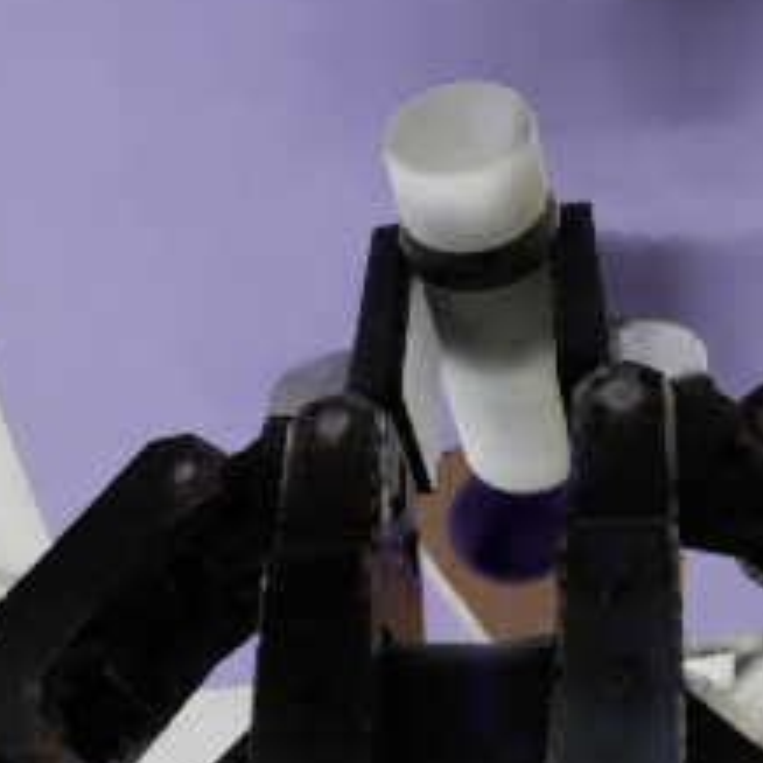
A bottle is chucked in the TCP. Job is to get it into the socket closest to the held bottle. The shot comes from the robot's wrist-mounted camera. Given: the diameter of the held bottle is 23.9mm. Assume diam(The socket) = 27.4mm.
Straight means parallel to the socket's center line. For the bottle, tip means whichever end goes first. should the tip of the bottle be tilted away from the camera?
yes

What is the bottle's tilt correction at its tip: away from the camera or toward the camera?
The tip needs 6° away from the camera.

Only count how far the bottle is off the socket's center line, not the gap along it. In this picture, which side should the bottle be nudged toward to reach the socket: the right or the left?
It should be nudged toward the left.
